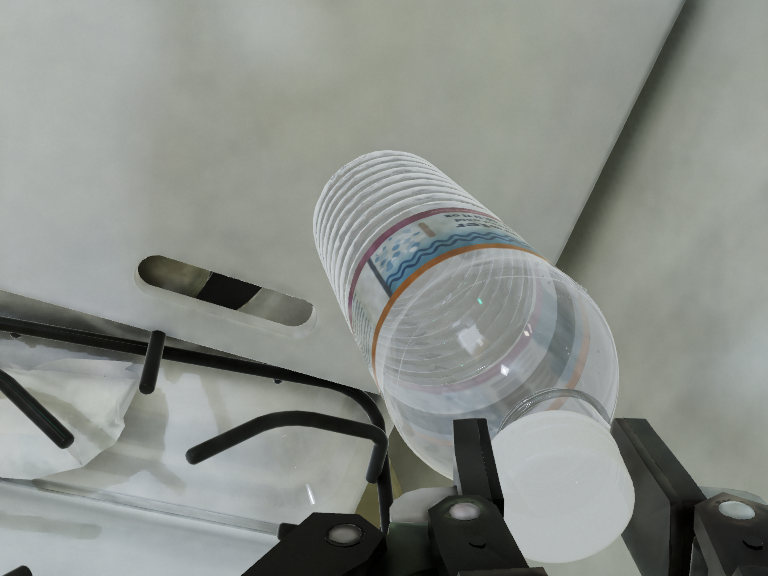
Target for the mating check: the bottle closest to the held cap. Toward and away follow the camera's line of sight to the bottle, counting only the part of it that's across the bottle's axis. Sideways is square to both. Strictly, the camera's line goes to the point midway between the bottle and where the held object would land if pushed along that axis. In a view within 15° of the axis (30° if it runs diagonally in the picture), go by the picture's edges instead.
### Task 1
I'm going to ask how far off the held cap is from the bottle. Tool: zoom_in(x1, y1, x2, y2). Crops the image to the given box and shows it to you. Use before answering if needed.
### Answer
zoom_in(370, 226, 720, 576)
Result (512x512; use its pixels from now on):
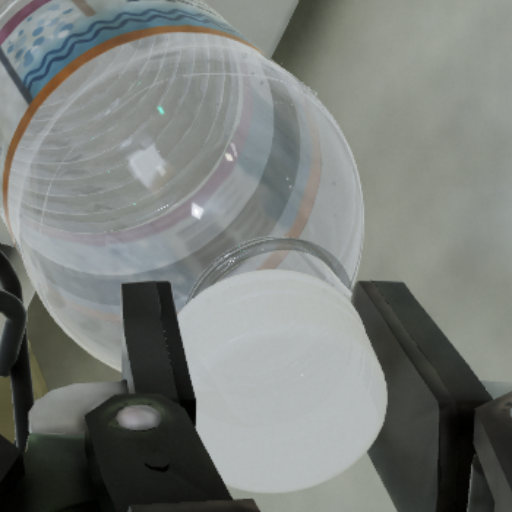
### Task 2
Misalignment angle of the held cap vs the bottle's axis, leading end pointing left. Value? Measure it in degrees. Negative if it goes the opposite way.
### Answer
-11
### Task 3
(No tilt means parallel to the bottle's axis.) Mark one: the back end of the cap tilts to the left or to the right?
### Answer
left
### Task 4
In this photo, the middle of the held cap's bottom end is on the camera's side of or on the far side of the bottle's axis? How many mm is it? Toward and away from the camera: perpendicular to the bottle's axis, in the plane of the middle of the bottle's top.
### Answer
camera's side, 9.5 mm
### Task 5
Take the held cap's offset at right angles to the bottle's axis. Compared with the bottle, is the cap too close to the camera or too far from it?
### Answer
Too close
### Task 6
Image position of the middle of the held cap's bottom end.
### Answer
(262, 356)
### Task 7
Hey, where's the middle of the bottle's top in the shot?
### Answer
(271, 321)
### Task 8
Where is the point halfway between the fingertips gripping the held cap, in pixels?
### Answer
(255, 345)
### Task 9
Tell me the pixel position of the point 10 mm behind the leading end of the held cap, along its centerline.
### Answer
(279, 403)
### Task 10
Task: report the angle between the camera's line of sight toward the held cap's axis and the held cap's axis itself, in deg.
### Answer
39 degrees
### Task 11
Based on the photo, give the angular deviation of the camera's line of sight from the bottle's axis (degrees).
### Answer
41 degrees
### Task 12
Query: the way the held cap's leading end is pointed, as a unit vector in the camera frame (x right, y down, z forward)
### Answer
[-0.02, -0.41, 0.91]
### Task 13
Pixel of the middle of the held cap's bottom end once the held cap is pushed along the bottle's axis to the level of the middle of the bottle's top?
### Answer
(220, 298)
